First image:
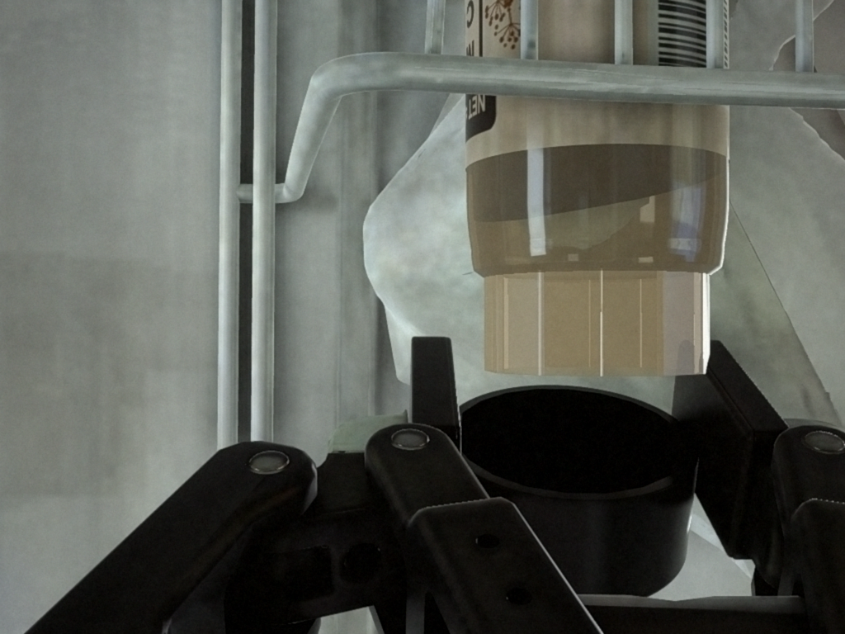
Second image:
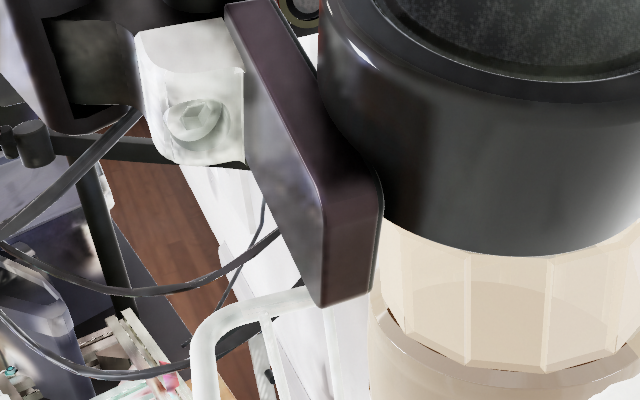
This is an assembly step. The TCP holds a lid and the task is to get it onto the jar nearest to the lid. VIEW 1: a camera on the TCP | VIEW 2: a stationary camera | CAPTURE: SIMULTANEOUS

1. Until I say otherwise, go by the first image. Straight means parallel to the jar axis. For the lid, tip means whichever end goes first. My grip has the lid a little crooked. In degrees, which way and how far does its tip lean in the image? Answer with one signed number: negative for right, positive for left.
-3.4°
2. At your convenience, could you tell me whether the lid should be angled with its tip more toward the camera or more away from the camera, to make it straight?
Away
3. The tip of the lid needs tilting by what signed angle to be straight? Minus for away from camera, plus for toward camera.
-19.6°
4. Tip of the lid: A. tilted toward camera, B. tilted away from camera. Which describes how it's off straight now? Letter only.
A
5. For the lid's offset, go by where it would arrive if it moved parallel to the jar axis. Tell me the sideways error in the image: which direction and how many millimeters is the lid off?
Left, 5 mm
